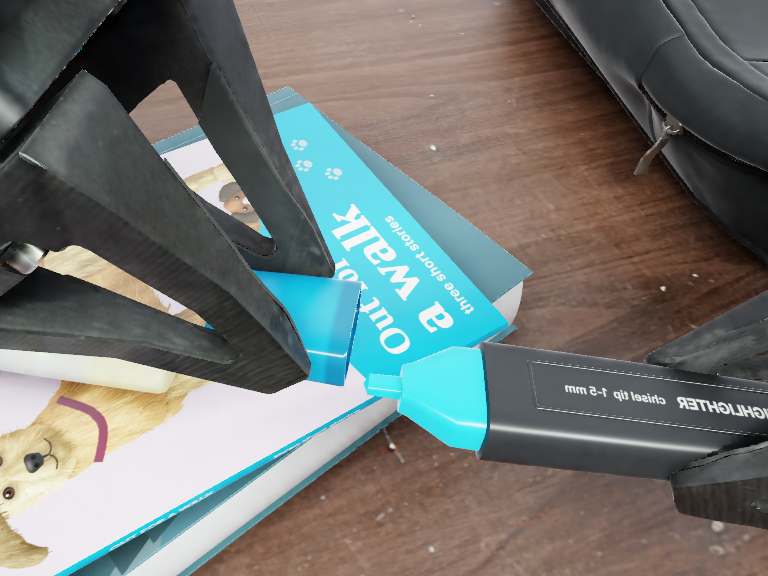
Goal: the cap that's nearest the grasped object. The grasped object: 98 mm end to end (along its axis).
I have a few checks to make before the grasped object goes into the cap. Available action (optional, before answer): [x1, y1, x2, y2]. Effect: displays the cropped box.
[140, 166, 550, 576]
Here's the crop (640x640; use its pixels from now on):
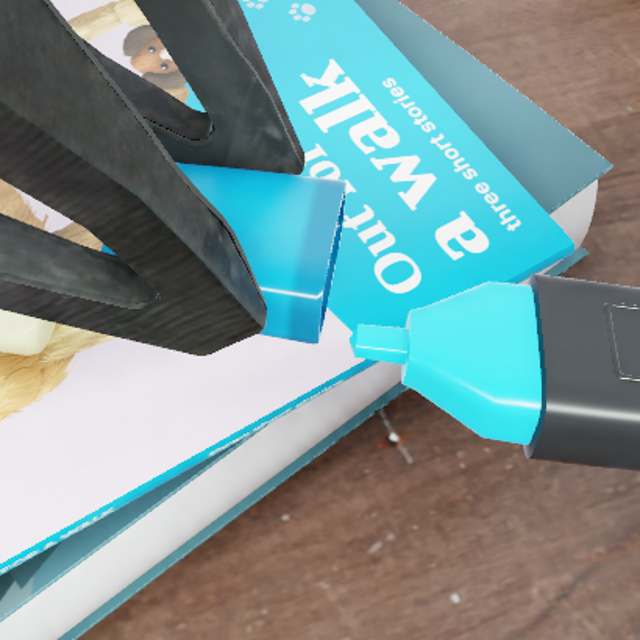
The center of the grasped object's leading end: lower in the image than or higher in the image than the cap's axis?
lower
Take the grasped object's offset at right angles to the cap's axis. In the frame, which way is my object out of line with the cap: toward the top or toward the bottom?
bottom
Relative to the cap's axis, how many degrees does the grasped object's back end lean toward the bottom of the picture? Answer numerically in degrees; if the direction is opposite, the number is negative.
-1
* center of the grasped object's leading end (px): [348, 339]
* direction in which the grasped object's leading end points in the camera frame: [-0.99, -0.13, -0.07]
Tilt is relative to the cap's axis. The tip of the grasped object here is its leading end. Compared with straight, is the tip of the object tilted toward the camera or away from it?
The tip is tilted 5° toward the camera.
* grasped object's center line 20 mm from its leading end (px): [491, 357]
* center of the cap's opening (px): [332, 259]
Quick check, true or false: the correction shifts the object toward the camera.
False
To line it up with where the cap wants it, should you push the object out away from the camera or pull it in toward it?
Push out
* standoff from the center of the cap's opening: 4.5 mm
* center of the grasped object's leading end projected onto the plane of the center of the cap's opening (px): [316, 334]
